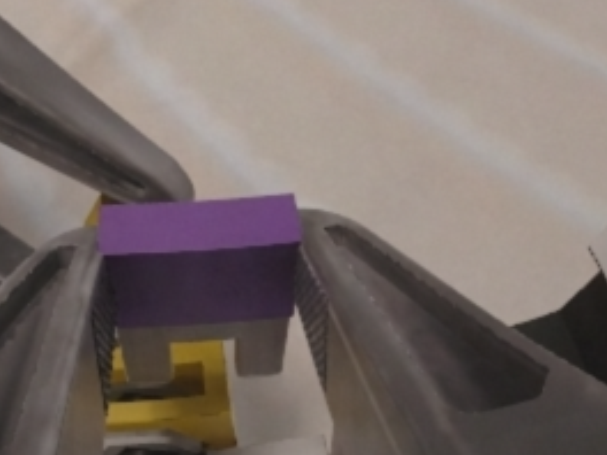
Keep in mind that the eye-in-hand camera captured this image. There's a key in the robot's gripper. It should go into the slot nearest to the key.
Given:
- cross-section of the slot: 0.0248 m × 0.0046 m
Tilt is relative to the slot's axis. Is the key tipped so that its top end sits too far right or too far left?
right
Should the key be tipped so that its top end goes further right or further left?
left
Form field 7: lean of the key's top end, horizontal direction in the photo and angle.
Right, 5°
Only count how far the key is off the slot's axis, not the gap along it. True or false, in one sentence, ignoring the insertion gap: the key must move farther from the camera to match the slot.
True, it must move farther from the camera.
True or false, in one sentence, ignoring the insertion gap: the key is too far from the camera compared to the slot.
False, it is not too far from the camera.
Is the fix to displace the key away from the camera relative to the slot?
Yes
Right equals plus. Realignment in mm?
-12.1 mm
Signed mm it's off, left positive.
-12.1 mm
